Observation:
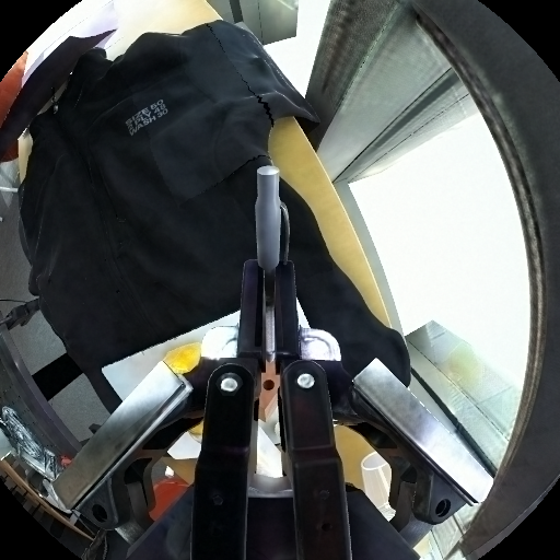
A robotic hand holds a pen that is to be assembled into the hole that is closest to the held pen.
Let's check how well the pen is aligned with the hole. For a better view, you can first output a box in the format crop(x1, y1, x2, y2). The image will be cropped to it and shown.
crop(210, 310, 320, 420)
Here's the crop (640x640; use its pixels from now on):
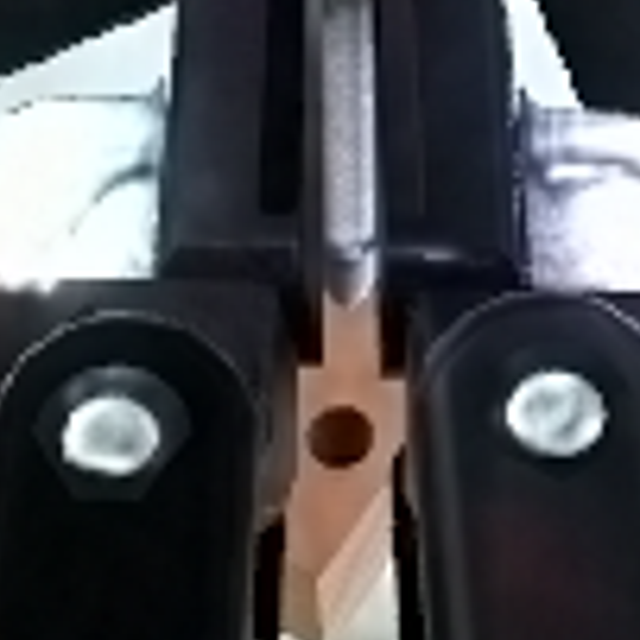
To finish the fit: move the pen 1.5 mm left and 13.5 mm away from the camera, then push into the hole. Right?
No. That move goes the wrong way. Swing the pen's tail end 11.3 deg away from the camera, pivoting on its leading end. Move the pen 1.5 mm left and 13.5 mm towards the camera. Then slide it straight in.
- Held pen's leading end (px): (347, 302)
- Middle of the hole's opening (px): (340, 436)
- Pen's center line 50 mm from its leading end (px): (344, 139)
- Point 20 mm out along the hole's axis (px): (337, 370)
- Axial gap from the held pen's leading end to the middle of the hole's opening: 13.1 mm
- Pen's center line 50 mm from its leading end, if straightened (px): (341, 56)
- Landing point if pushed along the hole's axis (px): (348, 348)
